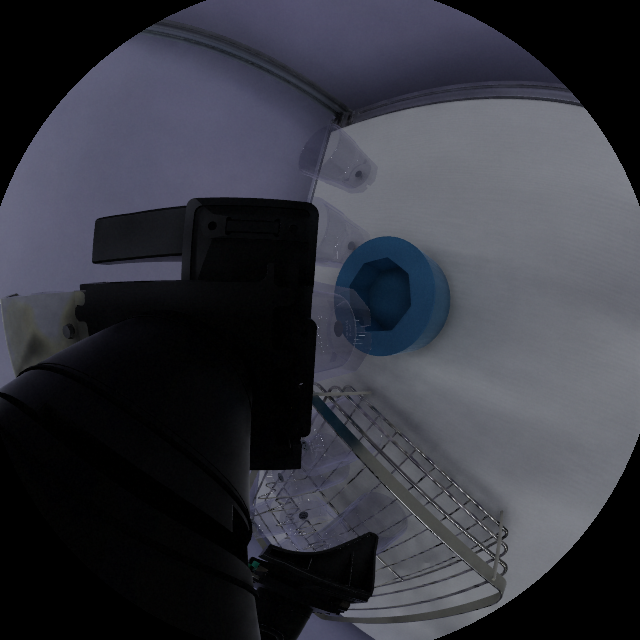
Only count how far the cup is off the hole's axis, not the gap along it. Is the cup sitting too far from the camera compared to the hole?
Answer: No
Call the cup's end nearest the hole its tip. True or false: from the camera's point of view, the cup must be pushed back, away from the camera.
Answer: True
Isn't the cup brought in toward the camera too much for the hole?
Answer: Yes
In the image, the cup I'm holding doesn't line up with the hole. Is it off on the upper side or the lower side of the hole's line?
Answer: lower
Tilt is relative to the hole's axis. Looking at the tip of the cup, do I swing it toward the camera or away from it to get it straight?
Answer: Away
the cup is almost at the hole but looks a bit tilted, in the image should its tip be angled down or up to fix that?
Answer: its tip should be angled down.
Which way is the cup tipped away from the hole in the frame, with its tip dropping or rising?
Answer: rising
